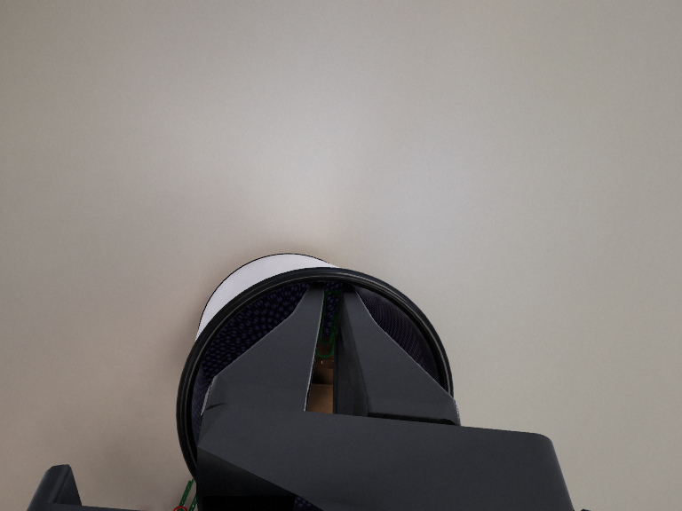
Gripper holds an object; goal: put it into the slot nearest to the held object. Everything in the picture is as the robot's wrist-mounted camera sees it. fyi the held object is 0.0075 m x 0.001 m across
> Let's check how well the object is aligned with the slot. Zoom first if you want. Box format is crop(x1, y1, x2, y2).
crop(270, 270, 400, 400)
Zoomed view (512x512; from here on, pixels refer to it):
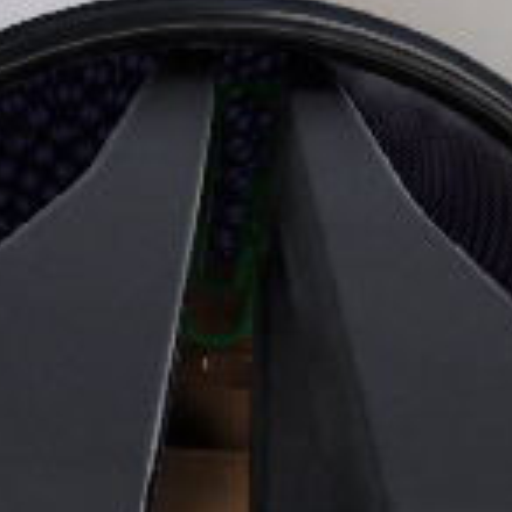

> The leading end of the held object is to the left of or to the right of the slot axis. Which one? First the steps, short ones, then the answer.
Leading end at [208, 345], slot at [266, 373]
Gap along the axis ≈ 2.4 mm
Pushed straight in, it lands at [206, 368]
Its miss has a component of 60.3 px left
Scale that way ≈ 11.15 px/mm
Offset = 60.3 / 11.15 = 5.4 mm
=> left

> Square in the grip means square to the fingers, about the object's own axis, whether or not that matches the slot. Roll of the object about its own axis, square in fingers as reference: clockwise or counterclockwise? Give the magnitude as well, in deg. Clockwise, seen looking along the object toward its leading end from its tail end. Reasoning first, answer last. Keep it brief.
Across its leading end, its midline runs from [176, 340] to [241, 350]
Square in the fingers, that would run from [176, 342] to [241, 349]
So it's rolled about 6° clockwise
=> 6 degrees clockwise

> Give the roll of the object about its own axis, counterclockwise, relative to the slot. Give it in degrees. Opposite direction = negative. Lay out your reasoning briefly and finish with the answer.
Across its leading end, its midline runs from [176, 340] to [241, 350]
Matched to the slot, that would run from [176, 343] to [241, 348]
So it's rolled about 7° clockwise
=> -7

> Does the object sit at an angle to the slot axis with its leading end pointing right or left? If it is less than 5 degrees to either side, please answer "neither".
neither
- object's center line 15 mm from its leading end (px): [227, 202]
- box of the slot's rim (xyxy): [201, 353, 332, 395]
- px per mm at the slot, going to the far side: 6.3
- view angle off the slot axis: 56 degrees
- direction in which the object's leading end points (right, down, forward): [-0.12, 0.91, 0.40]
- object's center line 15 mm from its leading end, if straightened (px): [224, 201]
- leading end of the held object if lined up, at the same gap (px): [269, 351]
